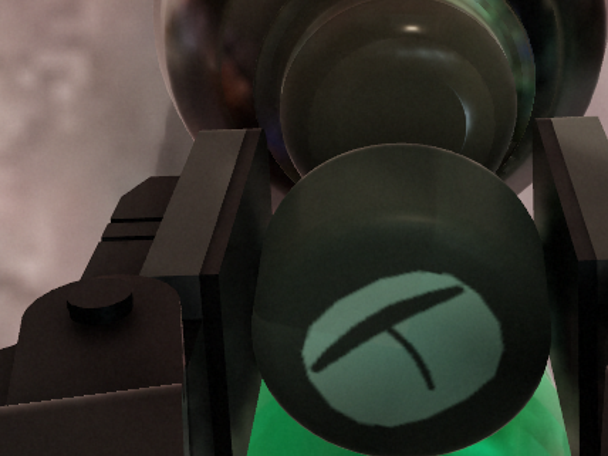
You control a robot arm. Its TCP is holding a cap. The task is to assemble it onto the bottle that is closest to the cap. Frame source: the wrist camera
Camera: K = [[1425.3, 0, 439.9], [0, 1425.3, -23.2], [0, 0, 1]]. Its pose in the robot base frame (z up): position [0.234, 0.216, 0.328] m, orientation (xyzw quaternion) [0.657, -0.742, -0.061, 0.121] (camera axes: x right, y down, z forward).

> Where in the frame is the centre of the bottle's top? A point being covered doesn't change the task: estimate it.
(402,130)
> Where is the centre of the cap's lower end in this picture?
(403,257)
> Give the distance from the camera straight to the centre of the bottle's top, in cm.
15.2 cm
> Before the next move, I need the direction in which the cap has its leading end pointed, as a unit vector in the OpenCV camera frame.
[-0.03, -0.39, 0.92]
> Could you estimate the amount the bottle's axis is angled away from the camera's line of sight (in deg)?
21
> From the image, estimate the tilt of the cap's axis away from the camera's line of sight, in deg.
34
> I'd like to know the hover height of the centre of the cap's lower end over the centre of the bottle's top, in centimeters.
0.50
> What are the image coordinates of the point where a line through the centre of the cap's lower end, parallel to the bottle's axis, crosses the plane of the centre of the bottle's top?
(400,237)
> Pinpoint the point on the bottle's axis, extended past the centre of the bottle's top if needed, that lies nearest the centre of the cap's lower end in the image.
(406,147)
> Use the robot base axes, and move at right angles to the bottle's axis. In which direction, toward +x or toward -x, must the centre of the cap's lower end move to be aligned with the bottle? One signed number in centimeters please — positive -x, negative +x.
-1.22
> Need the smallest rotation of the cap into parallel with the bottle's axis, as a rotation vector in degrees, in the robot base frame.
[5, 8, 0]
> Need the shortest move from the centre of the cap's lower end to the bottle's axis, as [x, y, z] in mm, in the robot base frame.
[12.2, -1.7, 0.0]
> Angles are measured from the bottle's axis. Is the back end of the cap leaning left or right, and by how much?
Left, 5°
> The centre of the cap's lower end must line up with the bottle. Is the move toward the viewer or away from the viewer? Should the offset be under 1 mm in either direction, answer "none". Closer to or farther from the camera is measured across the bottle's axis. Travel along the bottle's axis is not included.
Toward
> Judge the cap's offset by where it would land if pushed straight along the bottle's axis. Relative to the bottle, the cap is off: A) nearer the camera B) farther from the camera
B
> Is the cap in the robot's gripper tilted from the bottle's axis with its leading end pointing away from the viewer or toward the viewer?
Toward
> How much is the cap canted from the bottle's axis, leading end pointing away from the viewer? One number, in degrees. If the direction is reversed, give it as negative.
-8
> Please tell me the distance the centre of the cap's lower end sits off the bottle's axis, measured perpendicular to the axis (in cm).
1.23
